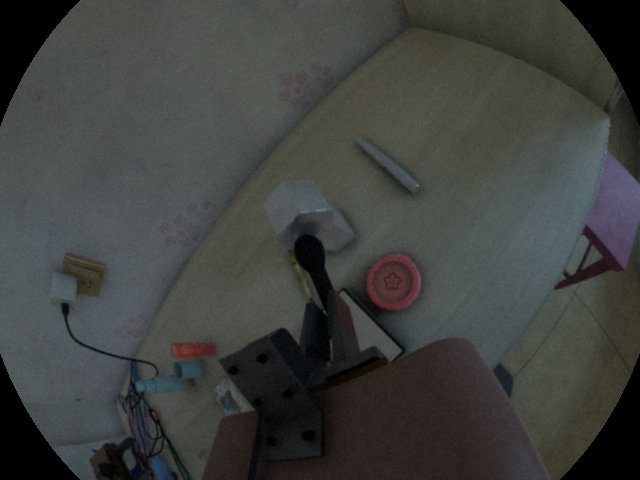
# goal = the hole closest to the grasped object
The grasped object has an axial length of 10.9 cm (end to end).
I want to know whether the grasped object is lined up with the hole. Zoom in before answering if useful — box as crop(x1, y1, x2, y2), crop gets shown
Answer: crop(270, 200, 380, 310)
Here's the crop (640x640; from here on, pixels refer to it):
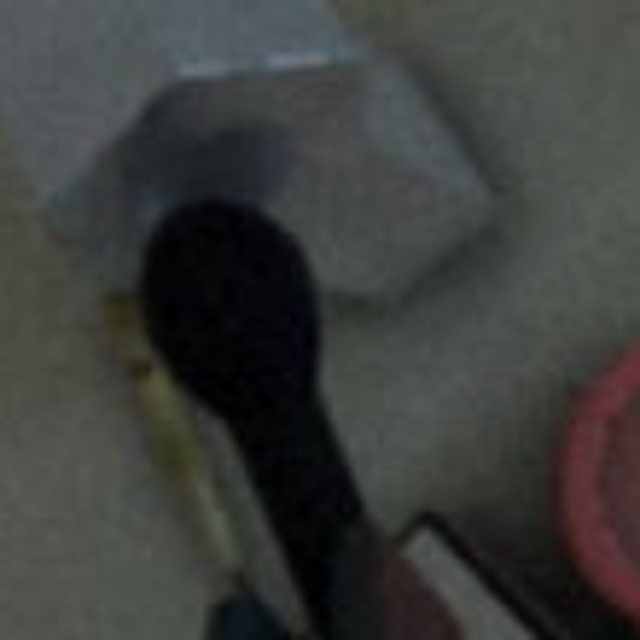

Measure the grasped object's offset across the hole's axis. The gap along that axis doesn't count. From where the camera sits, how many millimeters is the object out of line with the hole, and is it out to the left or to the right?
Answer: 6.2 mm, to the left

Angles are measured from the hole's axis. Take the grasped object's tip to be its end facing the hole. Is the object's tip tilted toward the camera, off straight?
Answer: No.

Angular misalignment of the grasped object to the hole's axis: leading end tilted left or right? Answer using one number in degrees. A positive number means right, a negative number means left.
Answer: 5

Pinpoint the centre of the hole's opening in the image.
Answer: [219, 182]

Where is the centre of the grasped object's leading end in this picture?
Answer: [191, 213]

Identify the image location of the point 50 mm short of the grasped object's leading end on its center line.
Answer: [304, 486]

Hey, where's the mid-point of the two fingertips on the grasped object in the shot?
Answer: [336, 620]

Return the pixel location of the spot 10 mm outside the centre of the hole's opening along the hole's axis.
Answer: [245, 230]

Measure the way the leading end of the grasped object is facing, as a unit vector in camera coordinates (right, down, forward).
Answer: [-0.35, -0.78, 0.52]

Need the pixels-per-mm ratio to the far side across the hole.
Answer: 3.2

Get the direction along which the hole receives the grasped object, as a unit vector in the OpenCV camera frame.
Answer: [-0.44, -0.77, 0.47]

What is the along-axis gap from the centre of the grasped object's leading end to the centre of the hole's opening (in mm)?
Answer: 2.7 mm

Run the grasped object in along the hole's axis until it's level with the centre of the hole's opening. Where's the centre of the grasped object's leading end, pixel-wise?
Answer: [185, 200]

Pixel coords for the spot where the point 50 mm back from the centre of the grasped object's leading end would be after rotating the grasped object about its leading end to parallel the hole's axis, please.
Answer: [333, 480]
